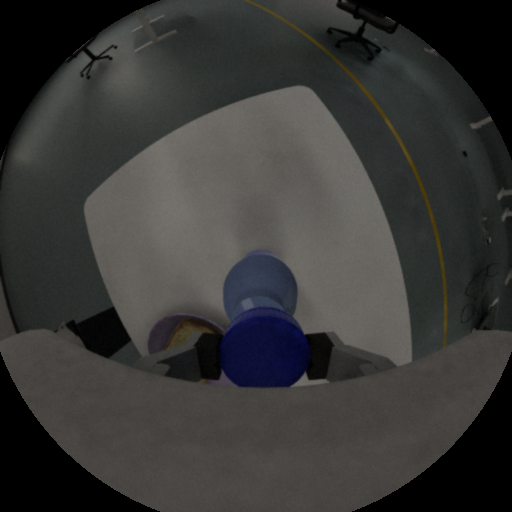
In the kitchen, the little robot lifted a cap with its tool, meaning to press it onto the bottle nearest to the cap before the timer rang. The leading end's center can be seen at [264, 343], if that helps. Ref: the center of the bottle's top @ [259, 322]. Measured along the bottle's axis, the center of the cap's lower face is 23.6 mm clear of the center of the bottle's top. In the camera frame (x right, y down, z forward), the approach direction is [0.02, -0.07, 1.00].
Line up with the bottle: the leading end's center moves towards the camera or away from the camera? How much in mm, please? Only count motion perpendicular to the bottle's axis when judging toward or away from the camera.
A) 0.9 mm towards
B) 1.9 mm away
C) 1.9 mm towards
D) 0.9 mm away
C
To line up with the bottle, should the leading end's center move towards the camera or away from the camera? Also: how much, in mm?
1.9 mm towards
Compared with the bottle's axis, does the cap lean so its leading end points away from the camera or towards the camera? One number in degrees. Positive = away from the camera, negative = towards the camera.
+8
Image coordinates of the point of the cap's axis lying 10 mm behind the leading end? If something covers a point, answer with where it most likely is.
[264, 352]
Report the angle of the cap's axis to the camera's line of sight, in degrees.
23
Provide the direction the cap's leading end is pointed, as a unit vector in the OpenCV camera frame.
[0.04, 0.06, 1.00]
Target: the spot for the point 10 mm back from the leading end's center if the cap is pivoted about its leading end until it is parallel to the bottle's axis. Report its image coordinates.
[264, 354]
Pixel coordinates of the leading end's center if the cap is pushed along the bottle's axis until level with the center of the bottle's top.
[263, 324]
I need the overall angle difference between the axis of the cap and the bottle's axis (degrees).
8
